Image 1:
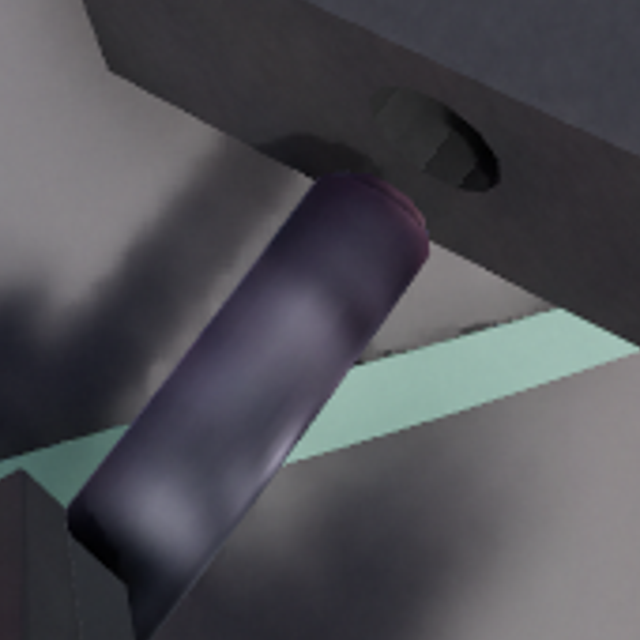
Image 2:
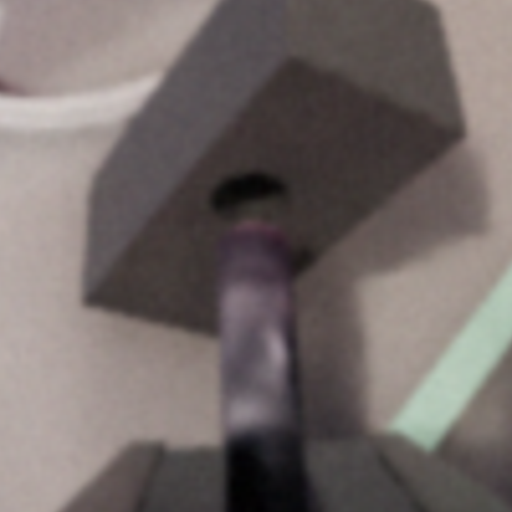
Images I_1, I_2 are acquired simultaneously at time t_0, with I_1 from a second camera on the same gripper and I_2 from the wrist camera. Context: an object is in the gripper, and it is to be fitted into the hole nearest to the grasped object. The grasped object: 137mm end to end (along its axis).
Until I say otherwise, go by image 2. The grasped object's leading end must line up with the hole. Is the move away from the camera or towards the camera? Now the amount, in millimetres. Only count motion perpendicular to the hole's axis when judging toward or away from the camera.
0 mm
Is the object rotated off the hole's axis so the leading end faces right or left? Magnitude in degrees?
1° left
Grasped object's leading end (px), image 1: (385, 203)
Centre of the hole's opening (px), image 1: (434, 140)
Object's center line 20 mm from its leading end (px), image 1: (241, 395)
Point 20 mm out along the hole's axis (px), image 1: (293, 324)
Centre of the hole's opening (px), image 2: (251, 200)
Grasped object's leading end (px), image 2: (253, 237)
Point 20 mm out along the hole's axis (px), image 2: (255, 308)
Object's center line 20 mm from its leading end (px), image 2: (258, 351)
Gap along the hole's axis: 7 mm
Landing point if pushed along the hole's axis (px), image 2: (252, 201)
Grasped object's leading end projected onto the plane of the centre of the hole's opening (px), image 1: (432, 140)
